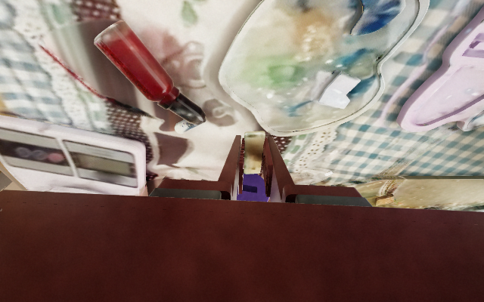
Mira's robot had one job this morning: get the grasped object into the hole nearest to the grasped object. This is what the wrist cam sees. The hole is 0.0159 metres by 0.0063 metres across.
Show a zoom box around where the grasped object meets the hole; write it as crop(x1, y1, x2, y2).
crop(200, 100, 310, 210)
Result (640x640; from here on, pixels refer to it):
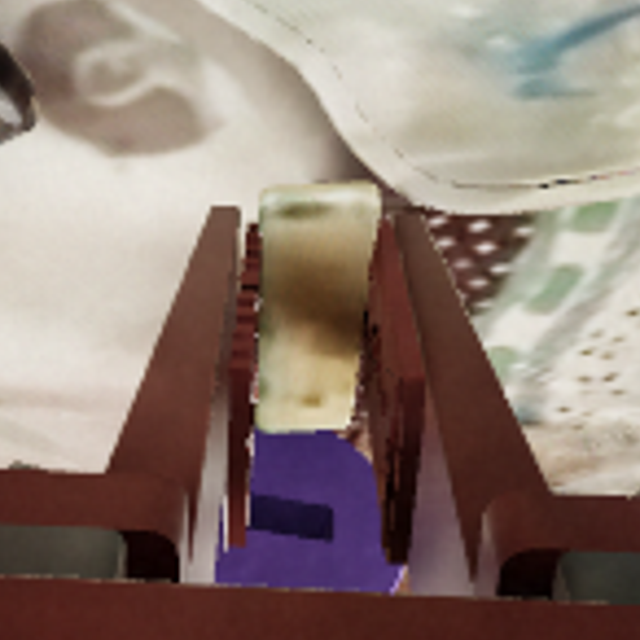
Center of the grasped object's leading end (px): (300, 424)
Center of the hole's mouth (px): (278, 515)
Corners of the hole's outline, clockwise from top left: (224, 488), (333, 505), (334, 542), (221, 524)
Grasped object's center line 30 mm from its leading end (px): (311, 242)
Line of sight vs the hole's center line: 37 degrees
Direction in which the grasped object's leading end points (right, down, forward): [-0.02, 0.82, 0.57]
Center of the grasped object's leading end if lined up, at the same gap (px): (294, 473)
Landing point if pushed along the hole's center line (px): (285, 467)

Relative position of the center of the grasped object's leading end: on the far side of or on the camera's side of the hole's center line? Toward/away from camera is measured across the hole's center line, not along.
Far side

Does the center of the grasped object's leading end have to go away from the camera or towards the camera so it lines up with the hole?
Towards

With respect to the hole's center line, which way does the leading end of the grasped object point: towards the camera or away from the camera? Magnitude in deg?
Towards, 6 degrees

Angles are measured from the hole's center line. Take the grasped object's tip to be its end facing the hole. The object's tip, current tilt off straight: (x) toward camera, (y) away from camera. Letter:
x

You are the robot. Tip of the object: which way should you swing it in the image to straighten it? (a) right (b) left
b
